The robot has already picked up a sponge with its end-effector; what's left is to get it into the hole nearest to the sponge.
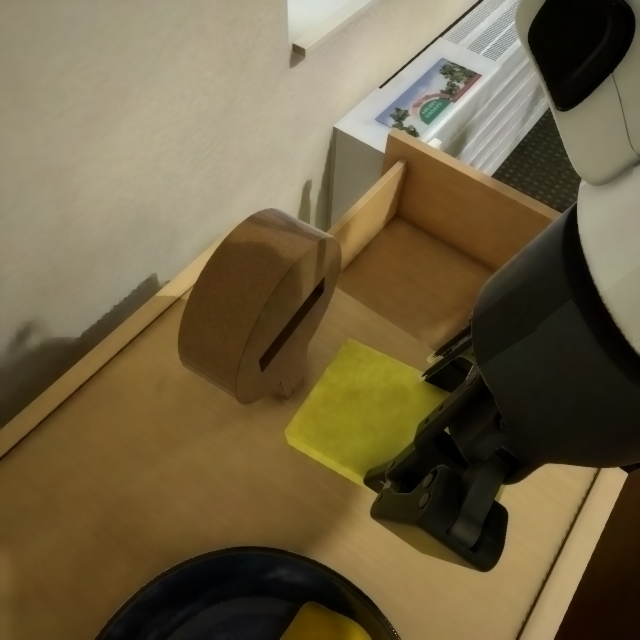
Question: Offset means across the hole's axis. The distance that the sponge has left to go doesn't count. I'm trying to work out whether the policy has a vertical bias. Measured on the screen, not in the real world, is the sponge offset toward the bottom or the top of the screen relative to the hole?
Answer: Bottom
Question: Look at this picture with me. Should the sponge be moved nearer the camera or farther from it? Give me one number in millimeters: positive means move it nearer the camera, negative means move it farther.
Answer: -7.7 mm
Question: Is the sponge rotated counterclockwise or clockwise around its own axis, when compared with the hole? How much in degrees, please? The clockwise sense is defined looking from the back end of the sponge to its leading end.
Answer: clockwise, 0.5 deg
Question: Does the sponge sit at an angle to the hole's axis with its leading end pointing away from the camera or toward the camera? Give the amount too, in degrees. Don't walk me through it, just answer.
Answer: away, 6.5 deg
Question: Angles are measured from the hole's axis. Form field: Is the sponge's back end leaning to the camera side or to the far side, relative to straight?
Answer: The back end leans 6.5° to the camera side.
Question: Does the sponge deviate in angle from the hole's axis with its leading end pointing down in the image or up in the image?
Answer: down
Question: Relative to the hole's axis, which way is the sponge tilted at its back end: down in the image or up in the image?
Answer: up
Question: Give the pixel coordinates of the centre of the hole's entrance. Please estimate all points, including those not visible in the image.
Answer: (293, 323)
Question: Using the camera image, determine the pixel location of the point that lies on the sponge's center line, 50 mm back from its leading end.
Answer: (394, 427)
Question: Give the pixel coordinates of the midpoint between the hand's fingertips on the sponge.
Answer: (406, 439)
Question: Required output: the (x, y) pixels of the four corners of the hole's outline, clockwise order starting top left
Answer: (324, 275), (323, 291), (261, 374), (258, 360)
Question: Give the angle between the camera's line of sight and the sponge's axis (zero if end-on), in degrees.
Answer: 72.4 deg
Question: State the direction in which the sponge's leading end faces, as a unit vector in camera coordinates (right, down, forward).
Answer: [-0.85, -0.39, 0.35]
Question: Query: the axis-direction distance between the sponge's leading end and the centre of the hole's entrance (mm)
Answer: 35.4 mm
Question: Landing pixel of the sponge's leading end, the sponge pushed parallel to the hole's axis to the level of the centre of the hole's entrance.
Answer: (268, 358)
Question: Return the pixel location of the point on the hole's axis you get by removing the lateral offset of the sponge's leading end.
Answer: (342, 351)
